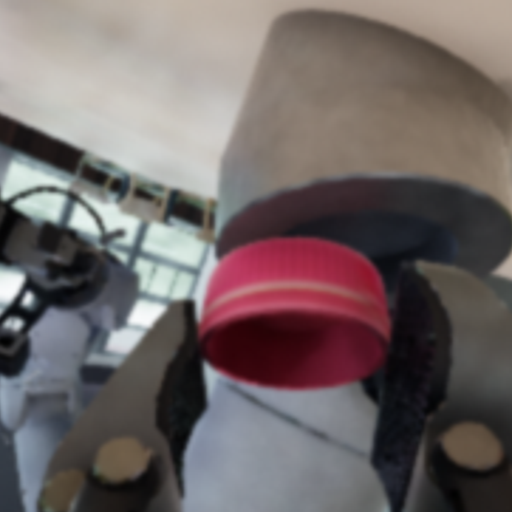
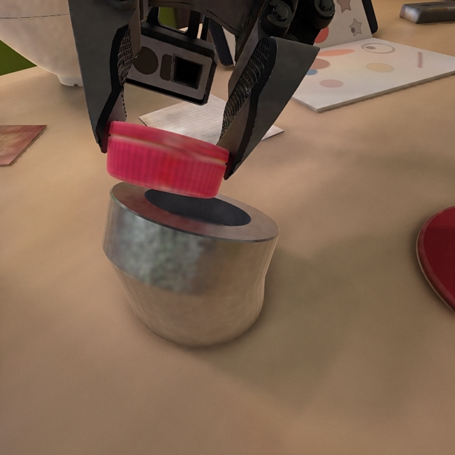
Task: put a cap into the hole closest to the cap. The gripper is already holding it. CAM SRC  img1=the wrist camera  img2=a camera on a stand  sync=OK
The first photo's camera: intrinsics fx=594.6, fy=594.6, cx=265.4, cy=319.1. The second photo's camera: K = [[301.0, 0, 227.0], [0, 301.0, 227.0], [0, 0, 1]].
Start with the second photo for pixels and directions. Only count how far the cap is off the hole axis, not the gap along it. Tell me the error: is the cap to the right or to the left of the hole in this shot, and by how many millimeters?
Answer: To the left, 14.5 millimeters

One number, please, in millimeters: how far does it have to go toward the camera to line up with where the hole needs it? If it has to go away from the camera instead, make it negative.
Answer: -4.6 mm

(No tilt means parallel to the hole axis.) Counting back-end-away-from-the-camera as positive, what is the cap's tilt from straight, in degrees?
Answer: 8 degrees

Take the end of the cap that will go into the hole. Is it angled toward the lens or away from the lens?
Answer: Toward the lens

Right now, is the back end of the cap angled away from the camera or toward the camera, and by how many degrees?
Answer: Away from the camera, 8 degrees
